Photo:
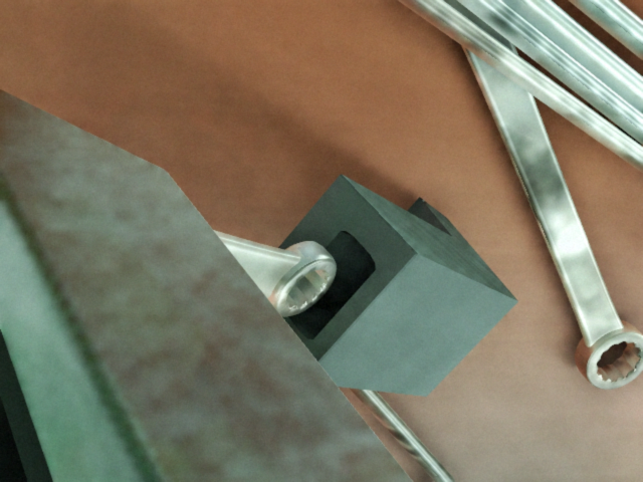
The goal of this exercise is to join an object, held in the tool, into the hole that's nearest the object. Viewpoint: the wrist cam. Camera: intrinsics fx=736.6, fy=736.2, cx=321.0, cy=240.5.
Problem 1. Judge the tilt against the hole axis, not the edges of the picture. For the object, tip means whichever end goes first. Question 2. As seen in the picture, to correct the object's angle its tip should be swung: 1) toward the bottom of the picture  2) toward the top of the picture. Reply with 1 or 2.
1
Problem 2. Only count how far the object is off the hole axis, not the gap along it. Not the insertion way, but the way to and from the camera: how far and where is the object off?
1.0 mm too far from the camera
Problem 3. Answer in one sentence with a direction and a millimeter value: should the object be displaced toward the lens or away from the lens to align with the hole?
It should be displaced 1.0 mm toward the lens.
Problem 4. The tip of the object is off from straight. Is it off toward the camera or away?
away
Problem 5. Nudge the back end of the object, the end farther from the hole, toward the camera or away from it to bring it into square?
Away from it
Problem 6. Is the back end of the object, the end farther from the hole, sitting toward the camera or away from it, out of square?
Toward the camera
